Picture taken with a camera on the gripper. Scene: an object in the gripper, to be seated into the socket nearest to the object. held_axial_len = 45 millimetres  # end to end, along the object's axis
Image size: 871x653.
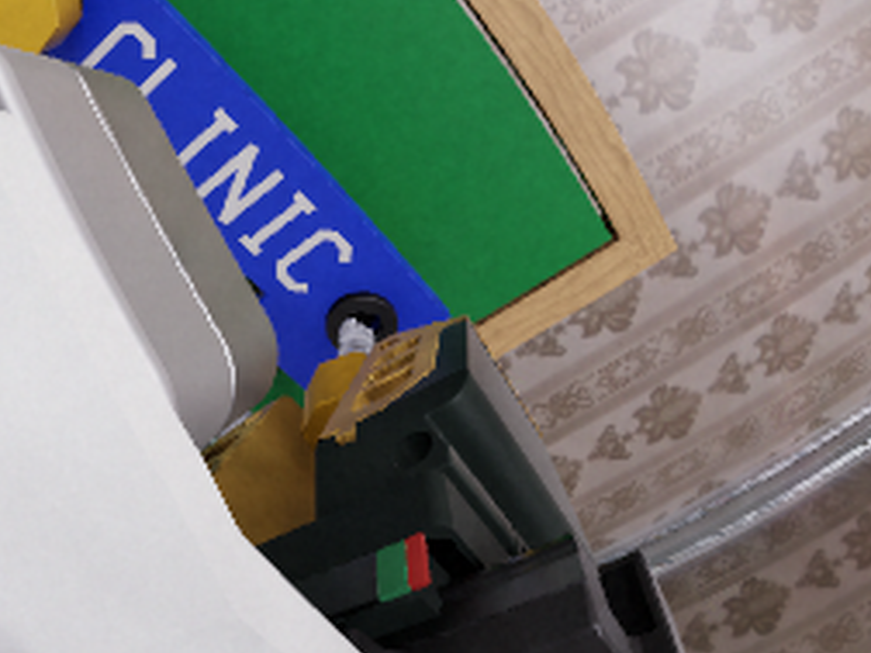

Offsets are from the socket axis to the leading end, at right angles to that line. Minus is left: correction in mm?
2 mm
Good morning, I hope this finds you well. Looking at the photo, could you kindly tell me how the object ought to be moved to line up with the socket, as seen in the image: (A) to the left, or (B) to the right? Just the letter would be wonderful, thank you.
B
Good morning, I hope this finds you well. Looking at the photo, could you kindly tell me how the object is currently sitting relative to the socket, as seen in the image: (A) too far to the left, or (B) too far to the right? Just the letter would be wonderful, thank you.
A
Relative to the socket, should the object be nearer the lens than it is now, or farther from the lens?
Farther
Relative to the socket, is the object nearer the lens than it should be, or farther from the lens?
Nearer
